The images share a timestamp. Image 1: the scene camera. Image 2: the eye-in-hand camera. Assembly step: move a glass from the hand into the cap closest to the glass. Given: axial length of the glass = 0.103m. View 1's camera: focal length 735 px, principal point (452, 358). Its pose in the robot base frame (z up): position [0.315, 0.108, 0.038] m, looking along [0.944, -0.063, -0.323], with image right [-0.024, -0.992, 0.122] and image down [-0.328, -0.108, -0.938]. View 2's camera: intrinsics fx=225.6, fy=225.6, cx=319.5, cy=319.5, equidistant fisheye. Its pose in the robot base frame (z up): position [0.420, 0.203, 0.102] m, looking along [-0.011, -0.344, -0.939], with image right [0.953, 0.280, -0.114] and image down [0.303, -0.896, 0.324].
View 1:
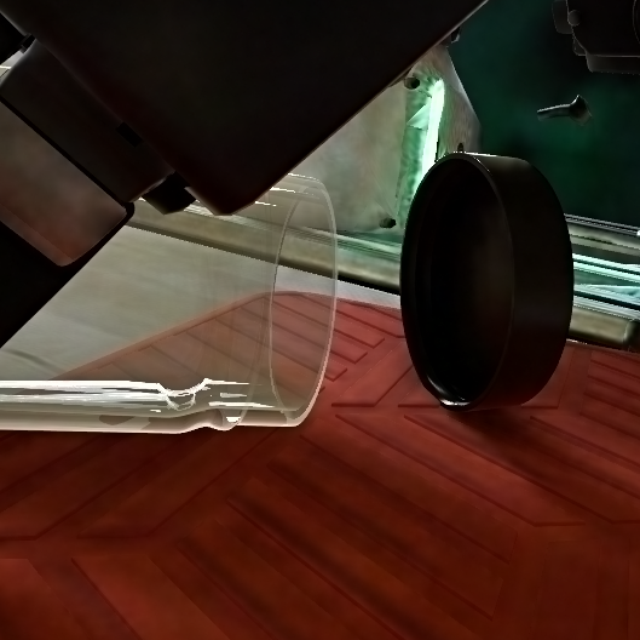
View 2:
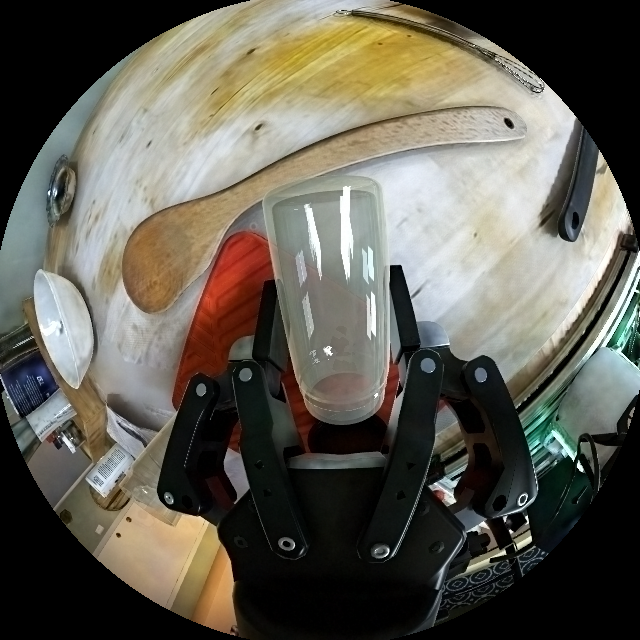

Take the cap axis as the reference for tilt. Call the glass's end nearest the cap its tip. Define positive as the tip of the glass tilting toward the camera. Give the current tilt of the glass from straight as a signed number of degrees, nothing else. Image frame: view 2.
-7
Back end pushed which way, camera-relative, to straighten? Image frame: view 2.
Away from the camera.
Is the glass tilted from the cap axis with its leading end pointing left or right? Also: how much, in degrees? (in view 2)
Left, 1°
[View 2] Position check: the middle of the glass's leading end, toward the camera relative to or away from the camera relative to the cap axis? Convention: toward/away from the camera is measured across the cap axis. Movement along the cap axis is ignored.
Away
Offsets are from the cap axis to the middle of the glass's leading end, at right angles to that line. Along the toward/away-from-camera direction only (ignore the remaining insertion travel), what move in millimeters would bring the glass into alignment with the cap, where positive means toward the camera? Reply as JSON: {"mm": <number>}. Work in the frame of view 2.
{"mm": 3}
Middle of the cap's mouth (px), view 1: (448, 284)
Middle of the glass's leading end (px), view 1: (298, 303)
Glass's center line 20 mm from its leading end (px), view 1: (182, 290)
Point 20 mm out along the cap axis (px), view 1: (352, 284)
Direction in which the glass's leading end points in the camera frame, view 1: [0.89, 0.07, 0.46]
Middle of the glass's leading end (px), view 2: (344, 394)
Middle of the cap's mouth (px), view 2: (347, 434)
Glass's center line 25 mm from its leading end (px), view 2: (340, 357)
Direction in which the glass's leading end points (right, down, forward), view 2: [0.12, 0.90, 0.41]
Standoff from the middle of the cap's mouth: 30 mm
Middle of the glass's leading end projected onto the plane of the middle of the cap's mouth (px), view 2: (348, 430)
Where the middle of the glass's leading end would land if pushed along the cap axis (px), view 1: (446, 301)
